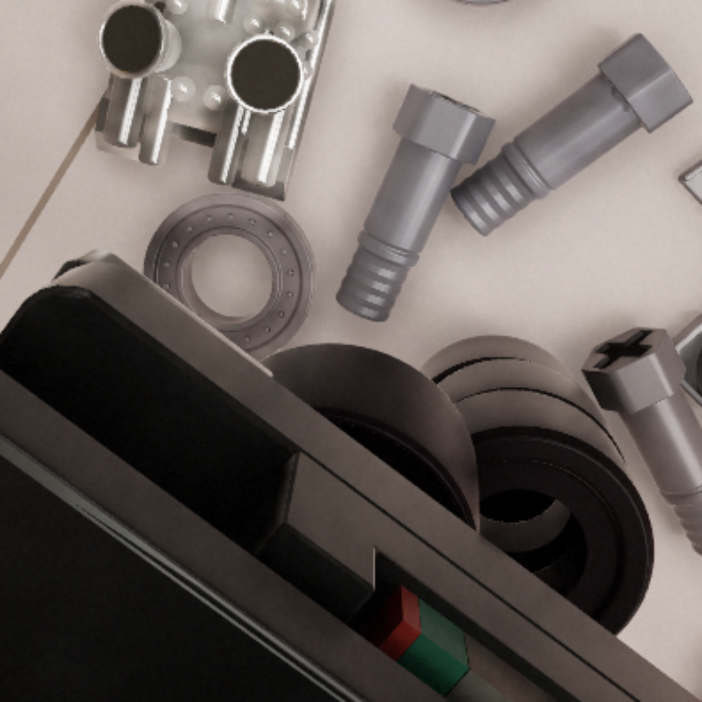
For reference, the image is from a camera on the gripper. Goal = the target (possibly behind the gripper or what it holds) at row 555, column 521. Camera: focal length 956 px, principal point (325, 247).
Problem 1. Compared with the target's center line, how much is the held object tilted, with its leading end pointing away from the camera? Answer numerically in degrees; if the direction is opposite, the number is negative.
-11.0
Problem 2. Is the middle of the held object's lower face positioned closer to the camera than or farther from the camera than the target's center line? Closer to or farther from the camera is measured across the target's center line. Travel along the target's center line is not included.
closer
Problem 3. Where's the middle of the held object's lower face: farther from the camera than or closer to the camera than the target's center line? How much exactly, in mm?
18.0 mm closer
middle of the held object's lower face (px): (339, 461)
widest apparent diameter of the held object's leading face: 270 px
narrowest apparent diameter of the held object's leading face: 231 px
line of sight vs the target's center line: 26.4°
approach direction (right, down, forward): [0.11, -0.15, 0.98]
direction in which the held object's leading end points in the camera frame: [0.14, -0.33, 0.93]
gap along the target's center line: 6.6 mm
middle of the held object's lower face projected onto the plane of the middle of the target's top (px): (343, 447)
